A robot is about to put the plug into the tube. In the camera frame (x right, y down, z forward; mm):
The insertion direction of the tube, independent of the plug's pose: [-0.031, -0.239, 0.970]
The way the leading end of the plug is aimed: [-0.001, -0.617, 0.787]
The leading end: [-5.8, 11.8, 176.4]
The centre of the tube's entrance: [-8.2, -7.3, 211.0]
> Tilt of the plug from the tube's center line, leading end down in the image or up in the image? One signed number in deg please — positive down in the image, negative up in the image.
-24

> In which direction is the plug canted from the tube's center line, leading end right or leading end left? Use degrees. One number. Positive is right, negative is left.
2

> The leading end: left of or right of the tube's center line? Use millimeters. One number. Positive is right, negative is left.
1.2

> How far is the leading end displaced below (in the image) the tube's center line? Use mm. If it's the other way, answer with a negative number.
10.3
